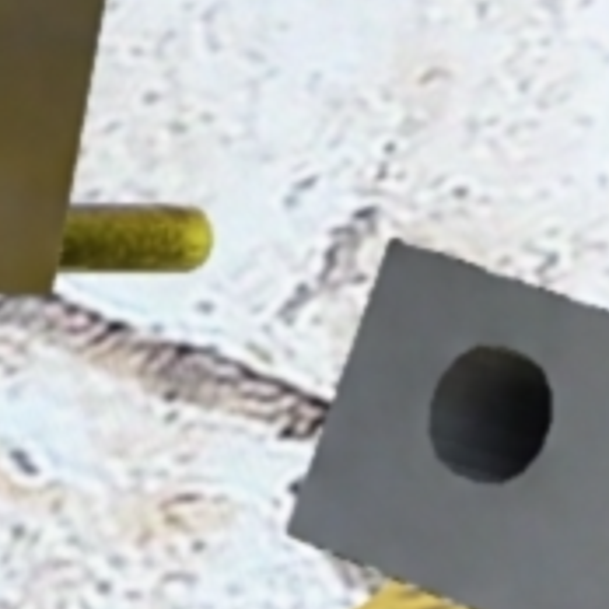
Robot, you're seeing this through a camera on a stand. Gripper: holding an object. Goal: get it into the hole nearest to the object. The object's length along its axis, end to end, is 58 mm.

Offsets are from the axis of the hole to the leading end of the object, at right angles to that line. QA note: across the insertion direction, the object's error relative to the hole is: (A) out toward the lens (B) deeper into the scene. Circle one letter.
B
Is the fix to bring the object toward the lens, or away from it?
Toward the lens, 4.6 mm.
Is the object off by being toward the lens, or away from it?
Away from the lens, 4.6 mm.
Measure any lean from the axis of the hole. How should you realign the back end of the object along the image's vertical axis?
Tilt it up
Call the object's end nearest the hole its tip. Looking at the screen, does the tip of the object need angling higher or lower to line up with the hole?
Lower
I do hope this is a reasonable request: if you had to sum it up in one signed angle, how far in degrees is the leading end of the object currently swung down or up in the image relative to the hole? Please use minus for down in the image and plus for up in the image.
+11.8°
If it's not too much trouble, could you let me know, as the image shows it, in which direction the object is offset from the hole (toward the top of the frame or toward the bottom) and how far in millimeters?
Toward the top of the frame, 3.8 mm
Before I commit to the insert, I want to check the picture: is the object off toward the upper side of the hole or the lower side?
It's off toward the upper side in the picture.
